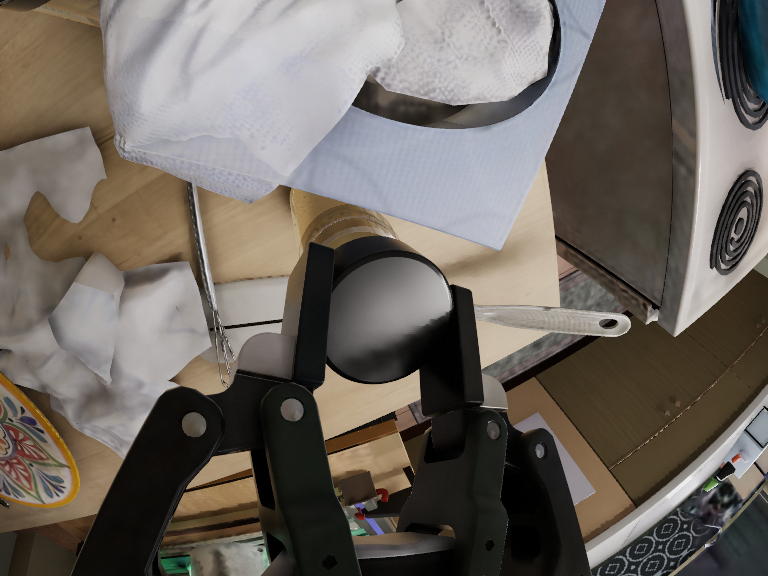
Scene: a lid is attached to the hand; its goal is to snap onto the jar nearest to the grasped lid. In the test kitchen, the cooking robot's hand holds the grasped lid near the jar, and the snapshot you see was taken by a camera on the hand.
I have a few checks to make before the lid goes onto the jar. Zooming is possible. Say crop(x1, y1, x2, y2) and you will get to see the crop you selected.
crop(250, 170, 510, 430)
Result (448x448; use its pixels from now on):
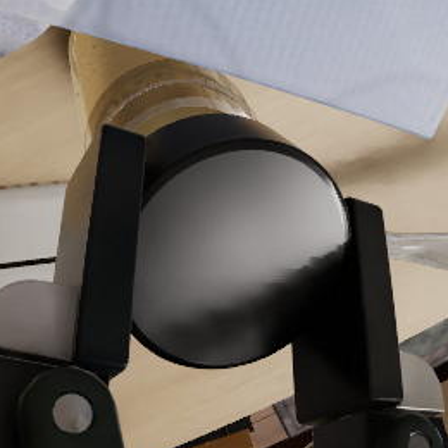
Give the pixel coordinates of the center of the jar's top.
[187, 179]
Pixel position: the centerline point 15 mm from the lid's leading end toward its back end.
[236, 262]
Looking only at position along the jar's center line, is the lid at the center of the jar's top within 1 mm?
No
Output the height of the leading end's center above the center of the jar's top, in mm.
21.4 mm
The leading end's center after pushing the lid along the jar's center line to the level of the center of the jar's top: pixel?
[183, 173]
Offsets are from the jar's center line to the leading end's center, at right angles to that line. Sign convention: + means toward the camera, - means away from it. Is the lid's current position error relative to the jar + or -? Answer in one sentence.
The error is +.
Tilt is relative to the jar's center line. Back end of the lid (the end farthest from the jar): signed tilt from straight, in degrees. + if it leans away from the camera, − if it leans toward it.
-6°
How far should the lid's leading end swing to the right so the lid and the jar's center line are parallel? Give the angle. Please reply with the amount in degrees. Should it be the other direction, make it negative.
7
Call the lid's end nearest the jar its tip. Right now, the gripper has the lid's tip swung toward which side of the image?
Left
